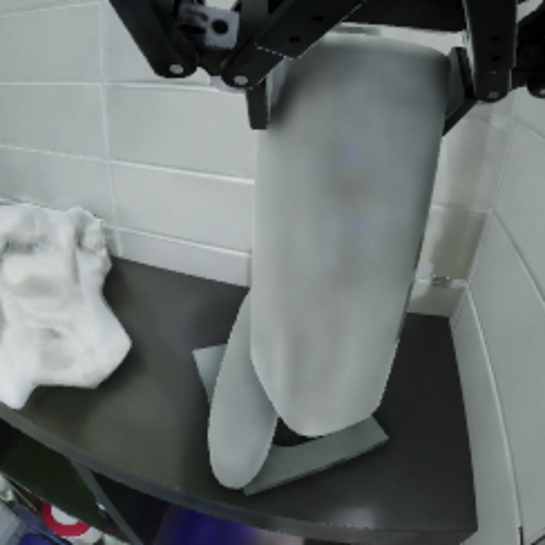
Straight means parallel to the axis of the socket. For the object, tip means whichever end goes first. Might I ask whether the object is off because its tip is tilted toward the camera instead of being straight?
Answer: Yes
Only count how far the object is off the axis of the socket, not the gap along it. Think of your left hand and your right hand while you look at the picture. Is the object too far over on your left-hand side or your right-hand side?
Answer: It's too far over on the right-hand side.
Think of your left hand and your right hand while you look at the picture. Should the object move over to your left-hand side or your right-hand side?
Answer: It should move over to the left-hand side.
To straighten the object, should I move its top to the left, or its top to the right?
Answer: Top to the right
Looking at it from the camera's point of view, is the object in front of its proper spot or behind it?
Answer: front
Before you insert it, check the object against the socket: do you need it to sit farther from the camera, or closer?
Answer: Farther
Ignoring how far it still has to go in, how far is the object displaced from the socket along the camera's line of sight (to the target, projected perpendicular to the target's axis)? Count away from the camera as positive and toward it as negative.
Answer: -18 mm
